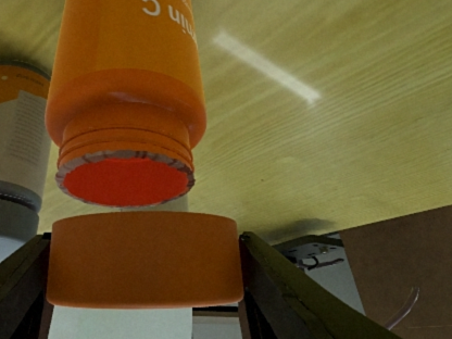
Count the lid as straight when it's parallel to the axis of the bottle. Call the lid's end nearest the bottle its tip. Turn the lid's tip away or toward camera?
away
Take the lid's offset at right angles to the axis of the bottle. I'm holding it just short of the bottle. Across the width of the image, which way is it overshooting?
To the right.
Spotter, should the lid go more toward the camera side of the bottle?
Yes
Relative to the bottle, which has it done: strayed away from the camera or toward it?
away
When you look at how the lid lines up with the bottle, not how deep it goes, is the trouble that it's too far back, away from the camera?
Yes
